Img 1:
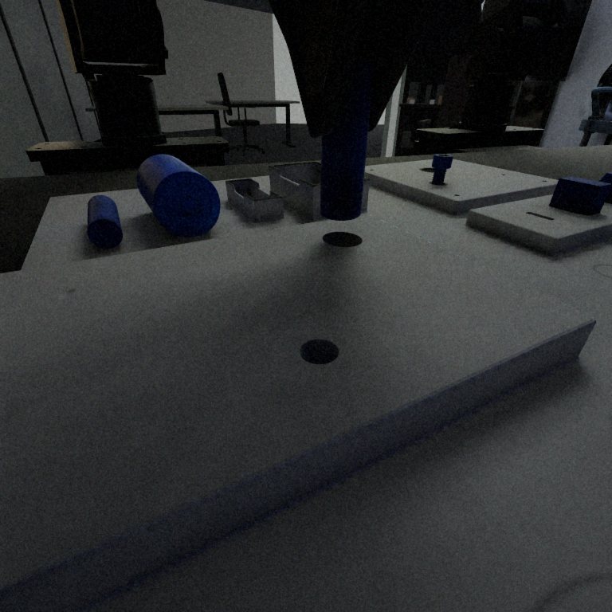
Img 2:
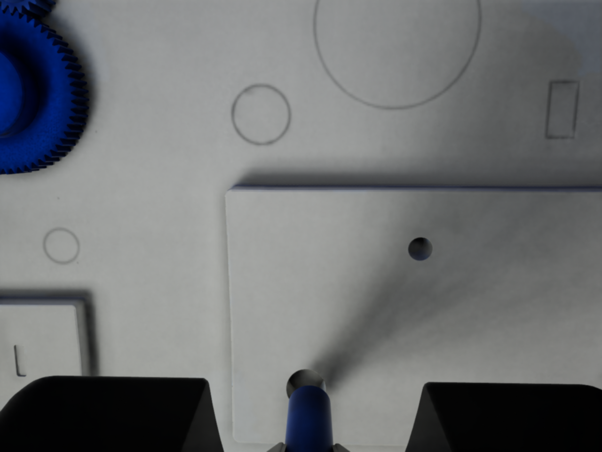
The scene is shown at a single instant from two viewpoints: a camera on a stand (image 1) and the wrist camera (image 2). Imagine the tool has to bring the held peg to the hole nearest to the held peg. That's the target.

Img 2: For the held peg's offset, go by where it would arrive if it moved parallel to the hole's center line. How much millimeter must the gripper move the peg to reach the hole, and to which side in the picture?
1.8 mm to the left
